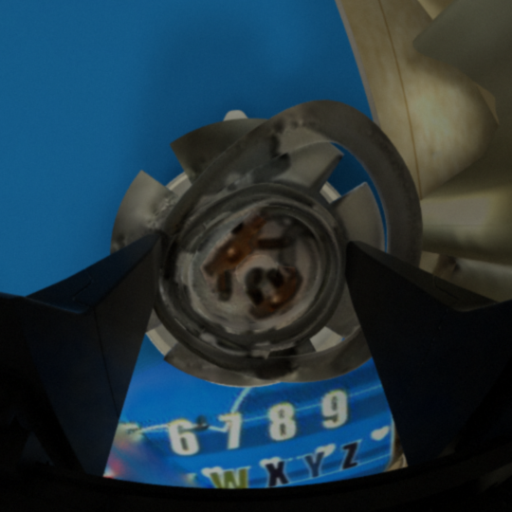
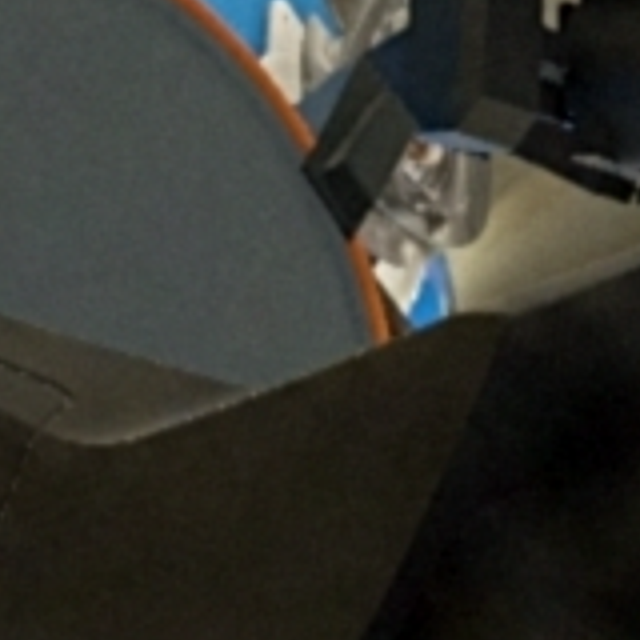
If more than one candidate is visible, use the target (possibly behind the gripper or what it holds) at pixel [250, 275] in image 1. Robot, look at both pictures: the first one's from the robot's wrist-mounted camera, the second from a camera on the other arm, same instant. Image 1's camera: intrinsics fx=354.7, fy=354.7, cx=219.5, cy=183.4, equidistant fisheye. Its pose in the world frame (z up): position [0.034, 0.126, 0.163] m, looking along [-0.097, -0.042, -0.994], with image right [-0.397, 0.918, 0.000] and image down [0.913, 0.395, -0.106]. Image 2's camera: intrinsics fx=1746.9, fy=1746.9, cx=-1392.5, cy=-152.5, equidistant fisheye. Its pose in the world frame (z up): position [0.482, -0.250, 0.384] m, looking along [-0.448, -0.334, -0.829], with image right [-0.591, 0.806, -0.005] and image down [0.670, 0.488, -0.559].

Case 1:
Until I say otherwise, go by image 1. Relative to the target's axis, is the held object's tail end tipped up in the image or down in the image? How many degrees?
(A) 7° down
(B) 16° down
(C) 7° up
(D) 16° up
A
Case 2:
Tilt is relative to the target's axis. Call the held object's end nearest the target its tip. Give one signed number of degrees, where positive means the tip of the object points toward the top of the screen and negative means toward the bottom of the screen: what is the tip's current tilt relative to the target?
7
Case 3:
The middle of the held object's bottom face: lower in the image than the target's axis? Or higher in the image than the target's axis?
Higher
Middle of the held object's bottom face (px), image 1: (251, 262)
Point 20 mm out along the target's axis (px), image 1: (255, 283)
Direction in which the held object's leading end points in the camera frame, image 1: [-0.01, -0.02, 1.00]
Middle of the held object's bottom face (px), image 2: (384, 122)
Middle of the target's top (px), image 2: (339, 184)
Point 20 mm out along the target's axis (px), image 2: (378, 157)
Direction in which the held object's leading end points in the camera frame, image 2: [0.03, 0.45, 0.89]
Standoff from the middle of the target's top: 28 mm
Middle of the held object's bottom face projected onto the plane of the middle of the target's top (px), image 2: (331, 160)
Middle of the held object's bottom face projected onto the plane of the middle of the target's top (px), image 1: (246, 255)
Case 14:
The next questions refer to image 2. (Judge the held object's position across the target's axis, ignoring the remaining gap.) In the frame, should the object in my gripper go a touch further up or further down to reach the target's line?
down
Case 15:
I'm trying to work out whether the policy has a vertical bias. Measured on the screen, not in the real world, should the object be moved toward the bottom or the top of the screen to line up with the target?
Bottom
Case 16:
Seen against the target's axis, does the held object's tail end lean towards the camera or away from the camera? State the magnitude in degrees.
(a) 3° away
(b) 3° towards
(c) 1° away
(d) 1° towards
b
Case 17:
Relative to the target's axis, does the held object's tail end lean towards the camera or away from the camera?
Towards
